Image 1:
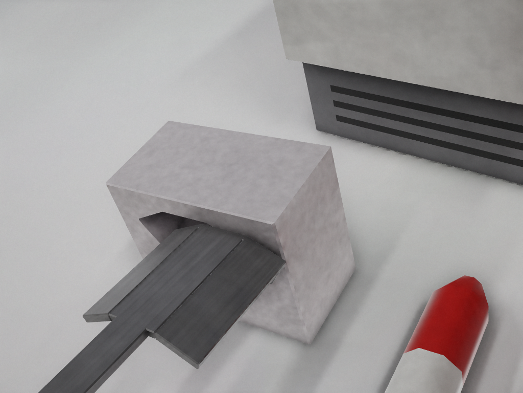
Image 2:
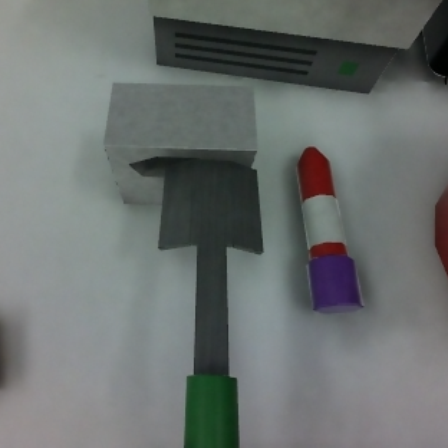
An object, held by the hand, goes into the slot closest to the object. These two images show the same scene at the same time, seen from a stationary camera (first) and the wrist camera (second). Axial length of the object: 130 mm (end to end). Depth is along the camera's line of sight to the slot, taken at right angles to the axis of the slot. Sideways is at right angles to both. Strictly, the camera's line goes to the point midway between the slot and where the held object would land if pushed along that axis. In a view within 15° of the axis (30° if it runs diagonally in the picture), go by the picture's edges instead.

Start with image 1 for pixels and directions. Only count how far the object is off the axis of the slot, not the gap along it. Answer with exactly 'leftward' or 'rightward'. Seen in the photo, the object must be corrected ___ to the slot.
leftward
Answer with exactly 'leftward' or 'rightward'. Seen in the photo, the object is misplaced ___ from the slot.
rightward
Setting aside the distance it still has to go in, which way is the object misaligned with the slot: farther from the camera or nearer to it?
Nearer
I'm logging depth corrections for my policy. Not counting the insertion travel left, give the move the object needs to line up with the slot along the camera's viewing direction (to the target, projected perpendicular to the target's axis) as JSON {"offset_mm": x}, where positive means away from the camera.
{"offset_mm": 10}
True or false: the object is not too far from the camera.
True
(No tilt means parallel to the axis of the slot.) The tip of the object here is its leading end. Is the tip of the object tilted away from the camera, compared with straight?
Yes
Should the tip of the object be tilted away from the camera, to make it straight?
No
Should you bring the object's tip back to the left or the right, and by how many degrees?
The left, 5°
